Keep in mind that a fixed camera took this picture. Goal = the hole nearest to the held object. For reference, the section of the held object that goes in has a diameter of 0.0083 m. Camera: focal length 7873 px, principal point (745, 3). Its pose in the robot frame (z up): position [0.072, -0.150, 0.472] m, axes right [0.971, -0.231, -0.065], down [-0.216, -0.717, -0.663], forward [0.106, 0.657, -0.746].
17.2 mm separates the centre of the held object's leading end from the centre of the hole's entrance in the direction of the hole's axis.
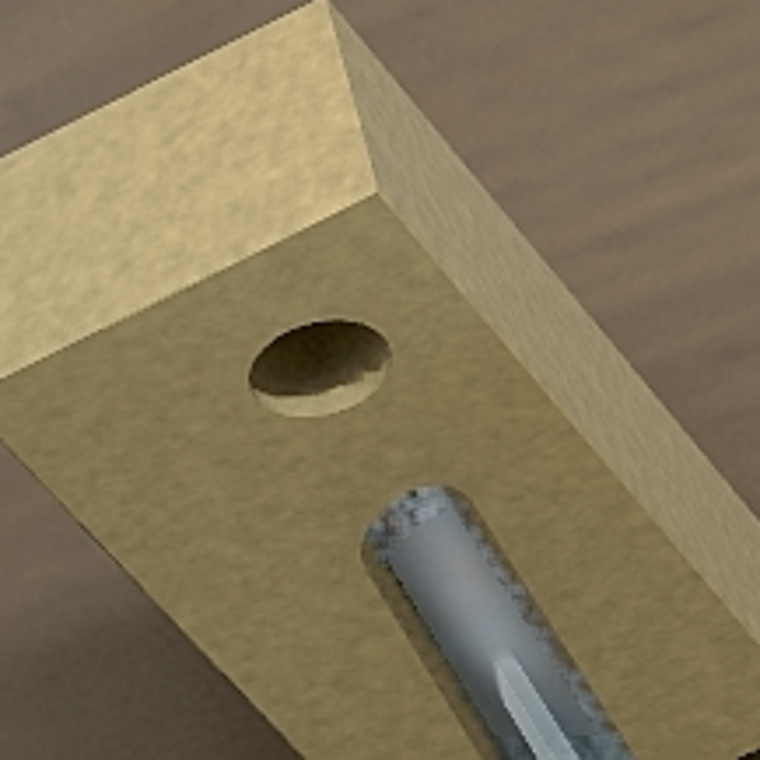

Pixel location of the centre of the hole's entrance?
(320, 368)
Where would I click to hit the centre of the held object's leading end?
(418, 535)
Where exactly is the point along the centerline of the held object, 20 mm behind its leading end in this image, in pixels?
(537, 724)
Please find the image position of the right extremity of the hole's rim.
(391, 349)
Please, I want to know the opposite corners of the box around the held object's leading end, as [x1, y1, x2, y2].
[359, 484, 477, 585]
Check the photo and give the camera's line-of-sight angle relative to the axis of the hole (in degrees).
51°
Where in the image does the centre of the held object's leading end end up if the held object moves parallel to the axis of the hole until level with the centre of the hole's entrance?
(366, 340)
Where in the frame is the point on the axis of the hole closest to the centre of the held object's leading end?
(371, 564)
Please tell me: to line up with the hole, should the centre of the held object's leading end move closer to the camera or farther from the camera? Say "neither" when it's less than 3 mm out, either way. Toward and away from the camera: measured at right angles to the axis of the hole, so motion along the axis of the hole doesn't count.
neither
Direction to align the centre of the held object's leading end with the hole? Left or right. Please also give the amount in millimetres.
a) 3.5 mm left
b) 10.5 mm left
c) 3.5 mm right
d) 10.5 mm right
a
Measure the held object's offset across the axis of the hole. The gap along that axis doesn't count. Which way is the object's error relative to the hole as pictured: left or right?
Right
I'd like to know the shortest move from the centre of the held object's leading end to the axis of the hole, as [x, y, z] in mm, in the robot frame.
[-3.4, 0.0, -1.9]
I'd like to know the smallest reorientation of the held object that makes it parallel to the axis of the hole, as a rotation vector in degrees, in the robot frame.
[8, 0, -12]
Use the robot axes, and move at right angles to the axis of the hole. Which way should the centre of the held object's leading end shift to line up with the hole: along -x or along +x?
-x
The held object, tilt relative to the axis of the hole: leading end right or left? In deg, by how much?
left, 12°
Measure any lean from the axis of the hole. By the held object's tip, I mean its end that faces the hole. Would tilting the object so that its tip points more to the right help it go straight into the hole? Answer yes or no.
yes
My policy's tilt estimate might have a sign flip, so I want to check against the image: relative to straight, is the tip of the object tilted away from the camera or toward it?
The tip is tilted away from the camera.
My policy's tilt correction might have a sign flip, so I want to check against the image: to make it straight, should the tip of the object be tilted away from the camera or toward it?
The tip should be tilted toward the camera.
